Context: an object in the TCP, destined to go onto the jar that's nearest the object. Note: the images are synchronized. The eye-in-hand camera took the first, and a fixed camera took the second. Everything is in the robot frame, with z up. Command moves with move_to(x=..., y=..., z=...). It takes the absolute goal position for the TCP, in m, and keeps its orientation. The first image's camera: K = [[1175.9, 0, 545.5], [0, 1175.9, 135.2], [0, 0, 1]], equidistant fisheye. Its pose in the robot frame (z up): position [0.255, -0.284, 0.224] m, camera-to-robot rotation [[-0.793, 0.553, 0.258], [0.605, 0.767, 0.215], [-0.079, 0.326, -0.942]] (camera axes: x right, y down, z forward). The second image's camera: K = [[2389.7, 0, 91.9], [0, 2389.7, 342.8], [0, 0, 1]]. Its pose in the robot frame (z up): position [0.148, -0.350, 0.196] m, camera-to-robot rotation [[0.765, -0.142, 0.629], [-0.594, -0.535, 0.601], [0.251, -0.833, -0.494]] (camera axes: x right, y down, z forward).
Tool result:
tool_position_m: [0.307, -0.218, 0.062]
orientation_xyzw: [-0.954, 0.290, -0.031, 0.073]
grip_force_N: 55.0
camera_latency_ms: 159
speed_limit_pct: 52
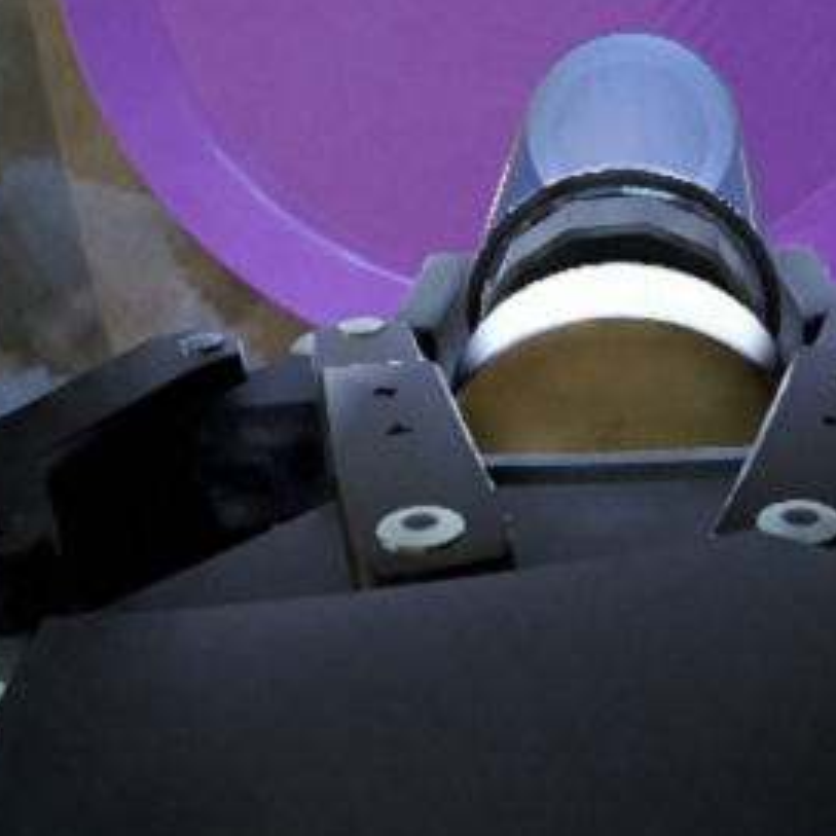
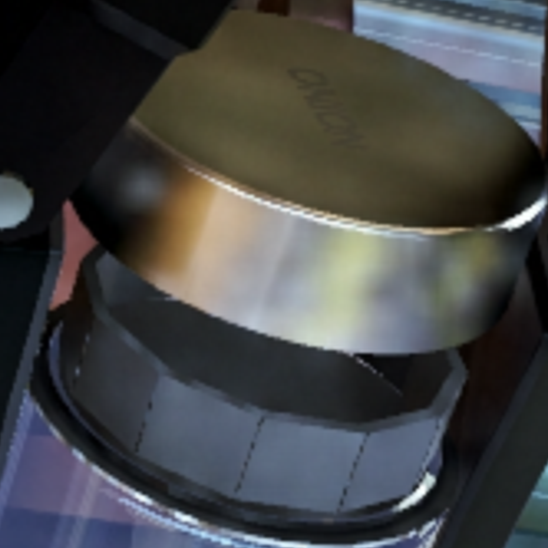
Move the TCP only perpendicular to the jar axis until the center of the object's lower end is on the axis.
move_to(x=0.304, y=-0.222, z=0.062)

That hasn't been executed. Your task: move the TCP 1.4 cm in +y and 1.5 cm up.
move_to(x=0.307, y=-0.204, z=0.077)

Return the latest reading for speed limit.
52%
